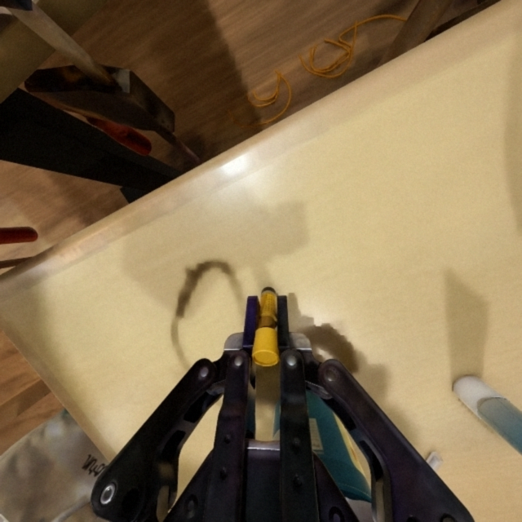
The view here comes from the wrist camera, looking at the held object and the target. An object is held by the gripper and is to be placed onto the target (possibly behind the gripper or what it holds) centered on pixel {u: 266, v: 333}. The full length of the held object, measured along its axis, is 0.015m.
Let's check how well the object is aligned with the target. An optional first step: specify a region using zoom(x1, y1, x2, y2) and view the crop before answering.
zoom(210, 290, 310, 390)
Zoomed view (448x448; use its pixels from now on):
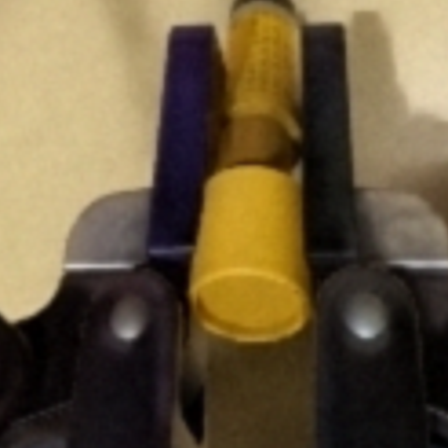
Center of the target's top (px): [253, 195]
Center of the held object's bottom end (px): [254, 200]
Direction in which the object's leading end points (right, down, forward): [0.07, -0.52, 0.85]
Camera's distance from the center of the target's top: 12.6 cm
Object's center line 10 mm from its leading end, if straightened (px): [252, 249]
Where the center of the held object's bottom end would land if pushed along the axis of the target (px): [255, 185]

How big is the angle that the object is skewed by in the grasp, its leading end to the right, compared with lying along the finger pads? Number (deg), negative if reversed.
0

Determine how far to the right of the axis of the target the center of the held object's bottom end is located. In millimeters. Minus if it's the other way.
0

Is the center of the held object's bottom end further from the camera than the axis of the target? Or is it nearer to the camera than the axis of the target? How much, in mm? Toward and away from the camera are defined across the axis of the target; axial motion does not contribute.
Nearer, 2 mm

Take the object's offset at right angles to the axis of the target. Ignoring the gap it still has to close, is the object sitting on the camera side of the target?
Yes

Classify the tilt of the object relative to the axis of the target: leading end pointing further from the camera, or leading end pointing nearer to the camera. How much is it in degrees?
Nearer, 18°

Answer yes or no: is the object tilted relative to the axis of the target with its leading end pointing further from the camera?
No
